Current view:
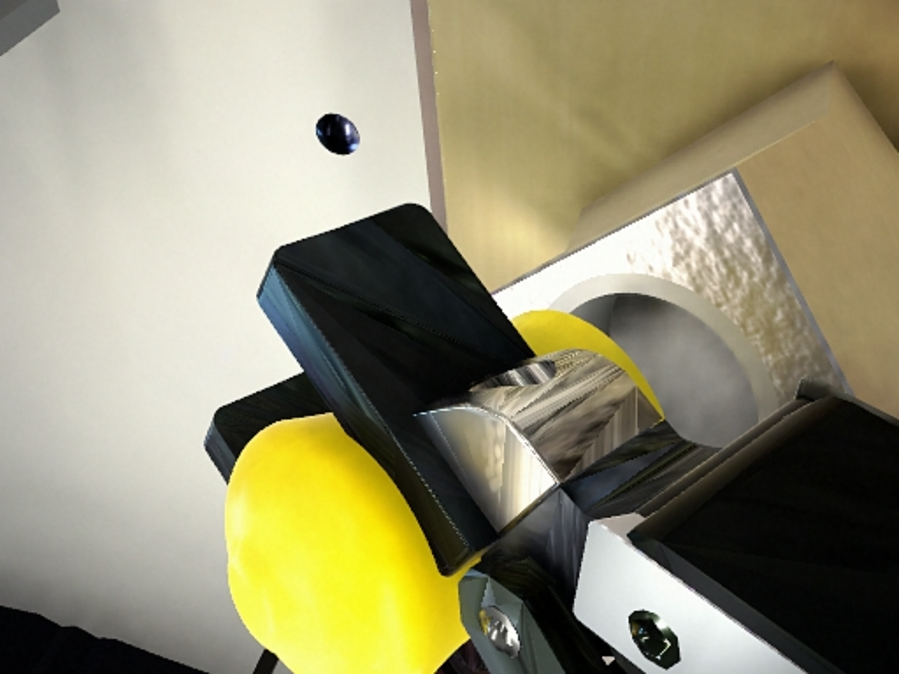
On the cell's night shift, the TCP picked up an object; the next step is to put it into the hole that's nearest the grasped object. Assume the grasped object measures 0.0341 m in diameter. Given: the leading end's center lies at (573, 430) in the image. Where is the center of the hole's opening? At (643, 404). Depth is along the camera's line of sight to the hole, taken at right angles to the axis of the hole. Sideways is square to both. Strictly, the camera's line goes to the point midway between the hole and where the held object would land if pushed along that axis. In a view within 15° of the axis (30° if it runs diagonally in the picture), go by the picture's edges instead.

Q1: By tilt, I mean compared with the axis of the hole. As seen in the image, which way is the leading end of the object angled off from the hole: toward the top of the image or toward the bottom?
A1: bottom

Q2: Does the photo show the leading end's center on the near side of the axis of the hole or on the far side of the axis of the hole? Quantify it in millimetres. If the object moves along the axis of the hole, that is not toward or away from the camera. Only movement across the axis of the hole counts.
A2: 3 mm to the near side

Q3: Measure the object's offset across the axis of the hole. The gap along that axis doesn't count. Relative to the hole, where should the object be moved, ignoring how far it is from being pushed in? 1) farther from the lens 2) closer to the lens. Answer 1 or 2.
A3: 1

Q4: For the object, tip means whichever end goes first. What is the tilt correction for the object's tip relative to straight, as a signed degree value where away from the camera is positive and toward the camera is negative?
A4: +8°

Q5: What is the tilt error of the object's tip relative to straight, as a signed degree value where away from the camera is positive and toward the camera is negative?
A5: -8°

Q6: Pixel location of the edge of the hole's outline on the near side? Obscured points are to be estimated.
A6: (722, 339)

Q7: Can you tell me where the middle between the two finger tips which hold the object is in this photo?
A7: (299, 324)

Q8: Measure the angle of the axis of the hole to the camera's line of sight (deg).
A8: 38

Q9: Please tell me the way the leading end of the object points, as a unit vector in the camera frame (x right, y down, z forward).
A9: [0.76, -0.31, 0.57]

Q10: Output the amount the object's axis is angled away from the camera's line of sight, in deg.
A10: 51

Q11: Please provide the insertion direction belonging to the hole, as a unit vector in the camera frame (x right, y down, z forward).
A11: [0.61, -0.35, 0.71]

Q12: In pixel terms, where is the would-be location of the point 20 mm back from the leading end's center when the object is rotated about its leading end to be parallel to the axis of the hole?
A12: (486, 501)

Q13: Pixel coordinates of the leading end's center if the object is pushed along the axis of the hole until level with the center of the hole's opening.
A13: (641, 375)
